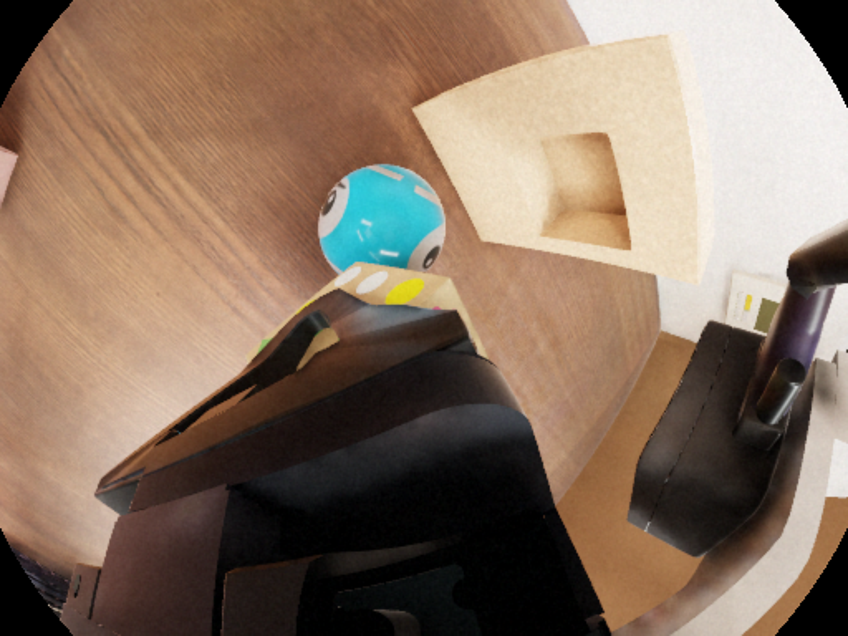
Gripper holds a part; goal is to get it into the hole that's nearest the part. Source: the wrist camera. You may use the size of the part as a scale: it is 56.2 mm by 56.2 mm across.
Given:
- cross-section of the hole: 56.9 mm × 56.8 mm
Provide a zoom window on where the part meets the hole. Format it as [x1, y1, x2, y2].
[380, 40, 780, 440]
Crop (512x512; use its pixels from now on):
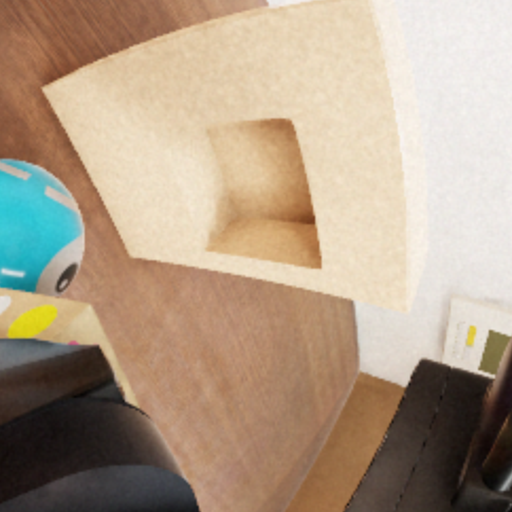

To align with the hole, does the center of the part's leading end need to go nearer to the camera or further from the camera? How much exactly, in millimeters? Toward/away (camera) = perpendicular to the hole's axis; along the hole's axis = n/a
nearer, 5.4 mm

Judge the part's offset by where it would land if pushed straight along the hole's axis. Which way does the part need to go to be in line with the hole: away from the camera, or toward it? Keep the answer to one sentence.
It needs to go toward the camera.

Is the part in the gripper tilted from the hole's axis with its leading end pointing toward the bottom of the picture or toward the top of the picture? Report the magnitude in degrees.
down, 0.5°

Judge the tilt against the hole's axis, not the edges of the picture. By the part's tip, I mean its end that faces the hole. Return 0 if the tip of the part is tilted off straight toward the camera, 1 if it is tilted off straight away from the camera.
1

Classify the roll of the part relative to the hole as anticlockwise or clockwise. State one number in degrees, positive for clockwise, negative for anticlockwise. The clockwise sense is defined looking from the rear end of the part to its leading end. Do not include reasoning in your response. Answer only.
-0.7
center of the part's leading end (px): (66, 369)
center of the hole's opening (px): (241, 195)
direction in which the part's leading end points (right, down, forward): [0.68, -0.64, 0.35]
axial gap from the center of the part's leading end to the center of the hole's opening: 89.3 mm
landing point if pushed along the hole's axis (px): (233, 202)
